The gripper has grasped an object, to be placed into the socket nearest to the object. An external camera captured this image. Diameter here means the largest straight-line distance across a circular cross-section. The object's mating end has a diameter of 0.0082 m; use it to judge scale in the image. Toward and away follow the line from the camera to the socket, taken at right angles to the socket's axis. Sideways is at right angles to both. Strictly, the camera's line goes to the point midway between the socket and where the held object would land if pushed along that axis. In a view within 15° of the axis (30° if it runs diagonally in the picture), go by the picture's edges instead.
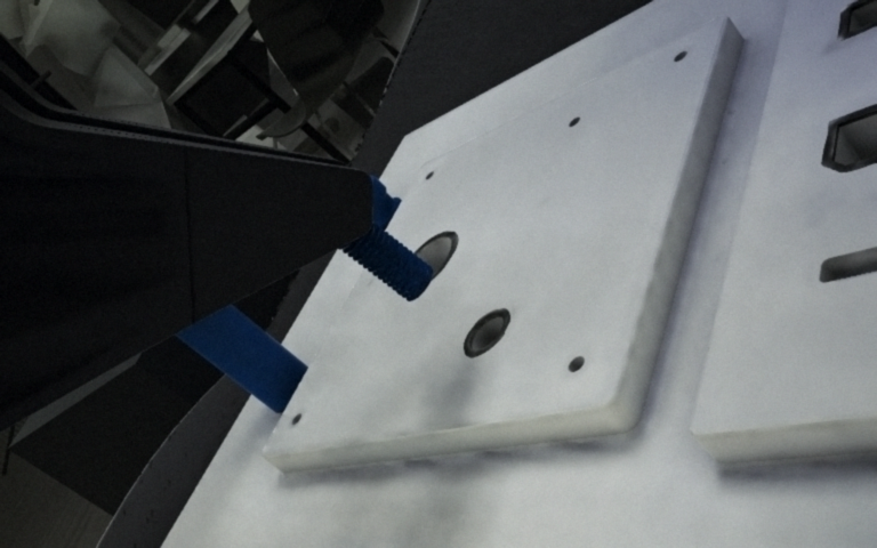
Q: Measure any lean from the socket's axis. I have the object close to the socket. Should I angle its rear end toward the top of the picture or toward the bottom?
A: Top
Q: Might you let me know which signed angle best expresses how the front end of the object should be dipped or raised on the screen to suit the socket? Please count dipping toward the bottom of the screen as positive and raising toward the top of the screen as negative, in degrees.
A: +5°
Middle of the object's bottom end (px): [419, 283]
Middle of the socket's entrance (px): [486, 332]
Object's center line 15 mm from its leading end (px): [362, 240]
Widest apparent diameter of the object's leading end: 42 px
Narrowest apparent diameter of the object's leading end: 17 px
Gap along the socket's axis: 0.019 m
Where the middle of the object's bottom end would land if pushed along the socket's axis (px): [480, 340]
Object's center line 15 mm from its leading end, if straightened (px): [367, 234]
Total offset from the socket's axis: 0.002 m
